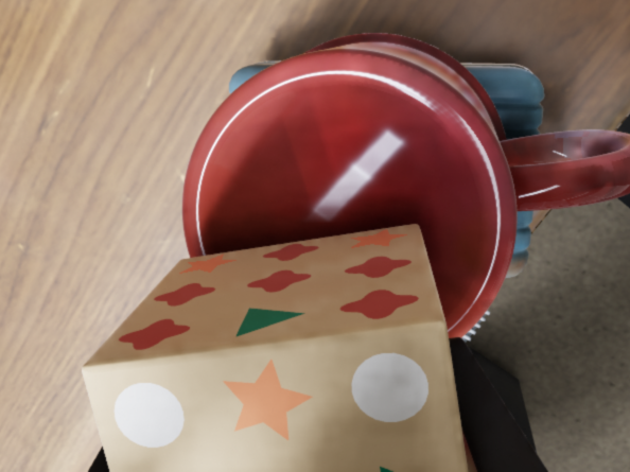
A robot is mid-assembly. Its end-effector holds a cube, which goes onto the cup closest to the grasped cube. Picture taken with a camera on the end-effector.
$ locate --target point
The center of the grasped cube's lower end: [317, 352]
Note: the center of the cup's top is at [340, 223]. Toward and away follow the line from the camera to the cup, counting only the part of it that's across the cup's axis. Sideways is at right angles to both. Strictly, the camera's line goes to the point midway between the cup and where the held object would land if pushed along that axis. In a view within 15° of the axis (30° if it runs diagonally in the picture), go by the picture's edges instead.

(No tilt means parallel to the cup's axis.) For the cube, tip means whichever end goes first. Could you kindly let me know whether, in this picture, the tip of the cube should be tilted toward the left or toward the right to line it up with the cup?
The tip should be tilted toward the right.
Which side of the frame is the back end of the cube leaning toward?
Right
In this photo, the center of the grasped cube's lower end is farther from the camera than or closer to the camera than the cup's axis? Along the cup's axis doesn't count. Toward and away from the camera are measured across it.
Farther
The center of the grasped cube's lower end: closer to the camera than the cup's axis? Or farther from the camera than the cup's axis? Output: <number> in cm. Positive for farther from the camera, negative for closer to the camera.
+2.93
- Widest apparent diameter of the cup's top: 340 px
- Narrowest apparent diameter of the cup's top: 324 px
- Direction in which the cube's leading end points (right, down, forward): [0.12, -0.24, 0.96]
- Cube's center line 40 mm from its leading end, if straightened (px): [280, 446]
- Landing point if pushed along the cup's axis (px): [322, 339]
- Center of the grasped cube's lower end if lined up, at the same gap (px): [335, 231]
